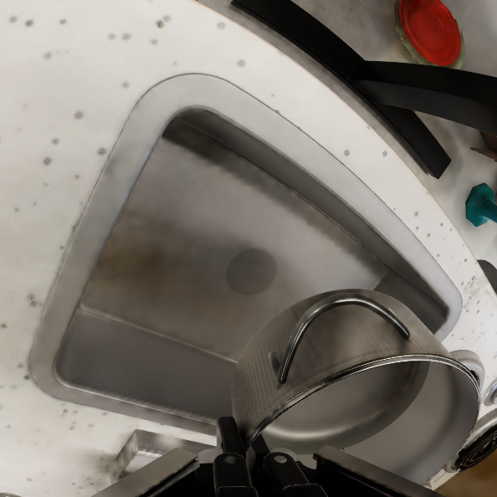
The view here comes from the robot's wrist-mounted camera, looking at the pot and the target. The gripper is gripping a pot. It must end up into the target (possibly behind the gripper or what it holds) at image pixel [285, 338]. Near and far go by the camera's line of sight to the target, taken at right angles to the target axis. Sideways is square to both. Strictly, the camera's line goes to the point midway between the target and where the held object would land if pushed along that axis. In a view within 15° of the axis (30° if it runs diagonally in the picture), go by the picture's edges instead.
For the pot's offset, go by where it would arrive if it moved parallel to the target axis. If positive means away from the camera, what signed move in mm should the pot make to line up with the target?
-21.7 mm
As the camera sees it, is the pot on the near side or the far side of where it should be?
the far side
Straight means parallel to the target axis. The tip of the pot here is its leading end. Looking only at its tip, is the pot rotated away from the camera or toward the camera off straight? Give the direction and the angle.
Away from the camera, 5°
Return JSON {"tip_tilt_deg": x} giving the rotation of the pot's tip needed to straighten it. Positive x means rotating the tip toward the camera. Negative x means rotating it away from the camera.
{"tip_tilt_deg": 5}
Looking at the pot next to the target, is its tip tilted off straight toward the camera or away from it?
Its tip is tilted off away from the camera.
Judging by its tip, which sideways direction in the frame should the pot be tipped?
Left
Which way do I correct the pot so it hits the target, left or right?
left
